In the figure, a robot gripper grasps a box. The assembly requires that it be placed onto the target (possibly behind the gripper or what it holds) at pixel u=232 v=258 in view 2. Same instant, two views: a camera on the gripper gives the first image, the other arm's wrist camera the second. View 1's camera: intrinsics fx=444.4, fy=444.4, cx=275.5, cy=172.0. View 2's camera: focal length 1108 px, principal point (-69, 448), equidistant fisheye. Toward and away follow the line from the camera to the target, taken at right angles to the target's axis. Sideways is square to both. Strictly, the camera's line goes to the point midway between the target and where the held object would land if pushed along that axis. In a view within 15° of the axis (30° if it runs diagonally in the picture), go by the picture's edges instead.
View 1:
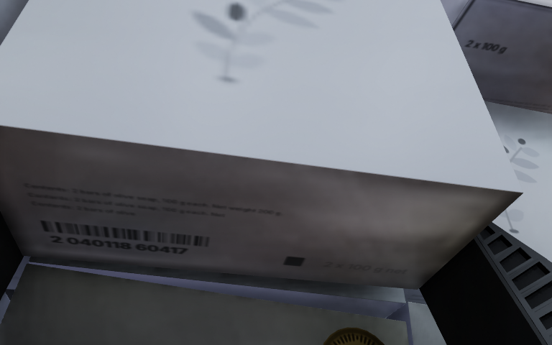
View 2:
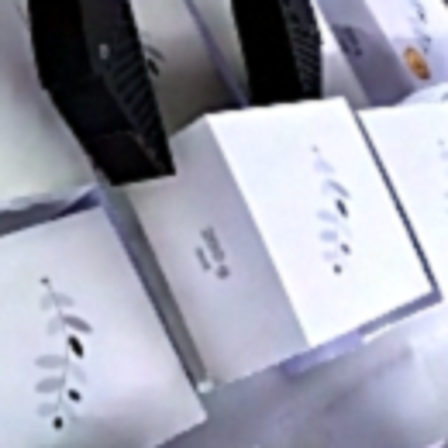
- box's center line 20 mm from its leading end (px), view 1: (251, 101)
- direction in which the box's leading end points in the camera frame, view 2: [-0.53, 0.25, 0.81]
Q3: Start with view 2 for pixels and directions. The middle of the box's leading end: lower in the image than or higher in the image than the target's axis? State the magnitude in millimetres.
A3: 0.4 mm lower
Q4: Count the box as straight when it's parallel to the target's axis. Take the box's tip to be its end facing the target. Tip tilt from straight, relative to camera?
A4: 3° toward the camera.
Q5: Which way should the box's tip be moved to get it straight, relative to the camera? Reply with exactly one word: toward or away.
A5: away
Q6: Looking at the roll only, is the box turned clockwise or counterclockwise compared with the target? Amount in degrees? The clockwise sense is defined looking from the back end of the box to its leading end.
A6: 0°
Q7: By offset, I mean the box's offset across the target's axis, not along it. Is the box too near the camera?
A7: No
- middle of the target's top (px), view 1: (242, 157)
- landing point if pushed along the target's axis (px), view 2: (234, 258)
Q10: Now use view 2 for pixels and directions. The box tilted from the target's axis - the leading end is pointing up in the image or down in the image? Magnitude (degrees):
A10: 2° up
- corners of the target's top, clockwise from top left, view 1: (109, 39), (370, 94), (407, 304), (26, 262)
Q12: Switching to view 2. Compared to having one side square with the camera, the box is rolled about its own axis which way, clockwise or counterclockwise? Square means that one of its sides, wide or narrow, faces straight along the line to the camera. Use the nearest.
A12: clockwise
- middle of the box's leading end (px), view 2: (242, 254)
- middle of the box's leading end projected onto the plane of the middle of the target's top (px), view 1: (238, 156)
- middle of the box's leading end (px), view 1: (241, 147)
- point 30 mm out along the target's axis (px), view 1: (264, 91)
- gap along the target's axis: 4.6 mm
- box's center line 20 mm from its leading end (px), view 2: (279, 235)
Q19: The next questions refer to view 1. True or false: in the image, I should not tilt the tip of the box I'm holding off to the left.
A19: False
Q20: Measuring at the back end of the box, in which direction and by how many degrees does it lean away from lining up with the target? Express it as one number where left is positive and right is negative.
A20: +4°
